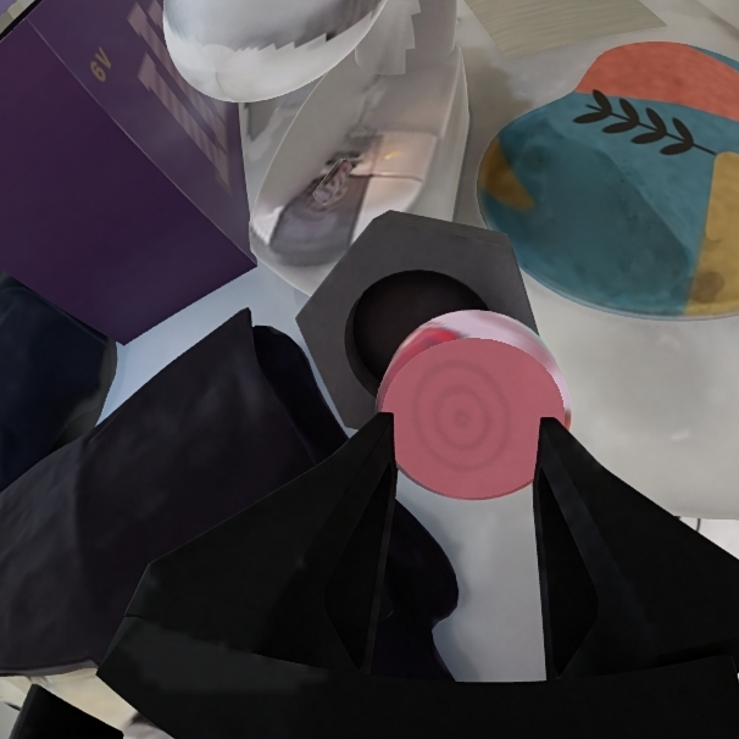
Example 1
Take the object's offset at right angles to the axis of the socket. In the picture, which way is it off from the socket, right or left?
right

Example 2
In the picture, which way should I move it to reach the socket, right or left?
left

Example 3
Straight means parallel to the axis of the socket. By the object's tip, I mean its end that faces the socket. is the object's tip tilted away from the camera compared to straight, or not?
yes

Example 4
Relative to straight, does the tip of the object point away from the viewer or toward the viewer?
away

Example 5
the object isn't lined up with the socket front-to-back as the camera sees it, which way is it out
back, away from the camera

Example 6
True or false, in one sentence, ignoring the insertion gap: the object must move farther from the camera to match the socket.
False, it must not move farther from the camera.

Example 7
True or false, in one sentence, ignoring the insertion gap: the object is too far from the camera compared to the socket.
True, it is too far from the camera.
